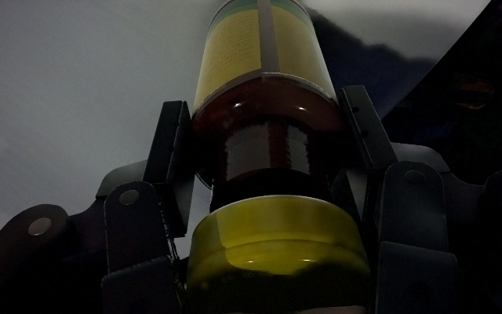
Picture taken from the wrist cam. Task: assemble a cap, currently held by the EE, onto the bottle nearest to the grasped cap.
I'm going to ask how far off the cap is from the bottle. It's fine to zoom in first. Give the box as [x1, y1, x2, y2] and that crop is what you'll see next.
[120, 24, 410, 314]
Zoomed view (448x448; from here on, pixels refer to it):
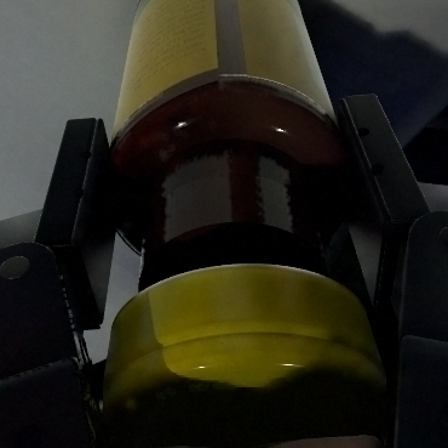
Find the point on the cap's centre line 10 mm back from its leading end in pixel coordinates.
[243, 401]
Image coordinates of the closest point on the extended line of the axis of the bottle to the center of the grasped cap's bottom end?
[237, 341]
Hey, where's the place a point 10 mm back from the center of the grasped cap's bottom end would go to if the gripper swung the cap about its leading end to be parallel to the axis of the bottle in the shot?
[242, 397]
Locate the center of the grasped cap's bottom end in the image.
[238, 339]
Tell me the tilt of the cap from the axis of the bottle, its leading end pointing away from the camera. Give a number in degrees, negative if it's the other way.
-7
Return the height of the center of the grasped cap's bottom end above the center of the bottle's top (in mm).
10.0 mm
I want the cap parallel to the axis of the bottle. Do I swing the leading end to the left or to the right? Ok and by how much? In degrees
0°
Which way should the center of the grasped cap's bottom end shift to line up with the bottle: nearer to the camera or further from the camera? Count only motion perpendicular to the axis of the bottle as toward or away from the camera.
Further
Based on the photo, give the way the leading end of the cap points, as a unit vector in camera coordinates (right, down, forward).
[-0.03, -0.75, 0.67]
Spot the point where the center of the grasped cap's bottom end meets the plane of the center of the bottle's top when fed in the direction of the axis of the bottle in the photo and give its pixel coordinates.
[235, 289]
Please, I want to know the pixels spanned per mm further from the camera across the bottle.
3.9
